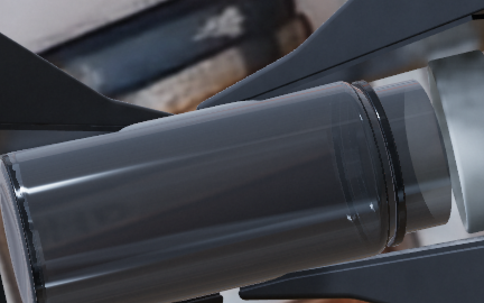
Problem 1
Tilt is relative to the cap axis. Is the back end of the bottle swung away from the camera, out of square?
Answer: No
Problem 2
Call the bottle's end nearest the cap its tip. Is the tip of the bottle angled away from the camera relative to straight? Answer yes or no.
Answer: yes
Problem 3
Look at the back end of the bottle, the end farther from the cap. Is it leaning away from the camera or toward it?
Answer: Toward it
